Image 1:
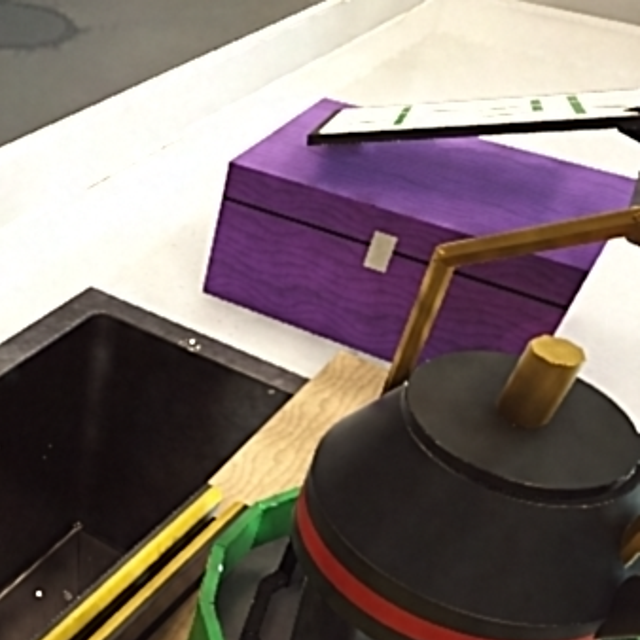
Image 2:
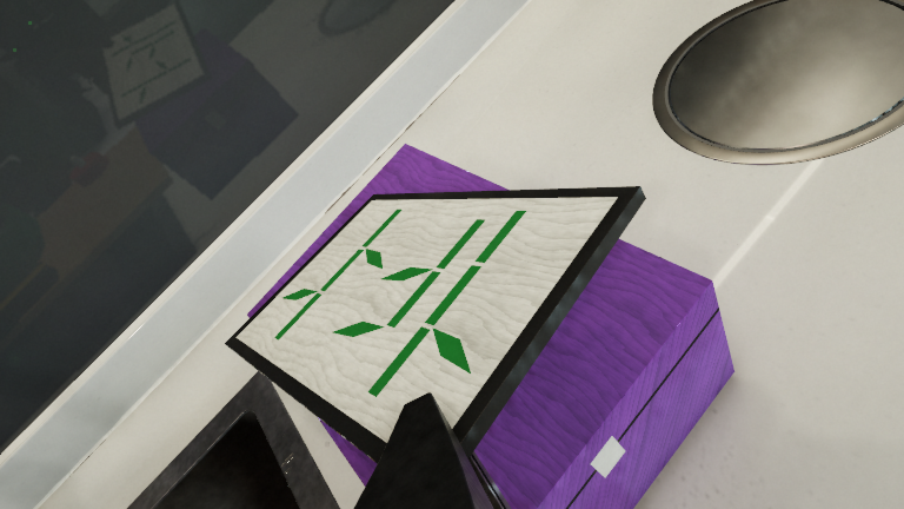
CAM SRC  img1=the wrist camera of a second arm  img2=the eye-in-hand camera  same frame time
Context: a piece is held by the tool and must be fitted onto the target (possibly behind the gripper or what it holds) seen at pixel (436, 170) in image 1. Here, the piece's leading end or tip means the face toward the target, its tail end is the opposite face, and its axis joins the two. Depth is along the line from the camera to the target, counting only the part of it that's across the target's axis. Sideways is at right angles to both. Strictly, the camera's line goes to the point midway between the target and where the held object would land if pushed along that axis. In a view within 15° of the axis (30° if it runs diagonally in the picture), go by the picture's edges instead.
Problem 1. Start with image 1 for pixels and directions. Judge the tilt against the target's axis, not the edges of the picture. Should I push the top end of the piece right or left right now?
Right

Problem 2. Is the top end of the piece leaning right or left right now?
Left

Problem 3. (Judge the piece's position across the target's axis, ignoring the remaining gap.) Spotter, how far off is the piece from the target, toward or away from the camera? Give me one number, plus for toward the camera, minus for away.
+8 mm

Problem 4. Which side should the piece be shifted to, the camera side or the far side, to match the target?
The far side, 8 mm.

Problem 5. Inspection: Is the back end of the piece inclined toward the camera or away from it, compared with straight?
The back end is inclined 10° away from the camera.

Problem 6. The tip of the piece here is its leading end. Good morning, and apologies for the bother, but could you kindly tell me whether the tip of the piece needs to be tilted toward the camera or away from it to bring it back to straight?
Away

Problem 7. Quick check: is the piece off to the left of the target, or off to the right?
It's off to the right.

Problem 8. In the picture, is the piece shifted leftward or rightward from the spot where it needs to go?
It's shifted rightward.
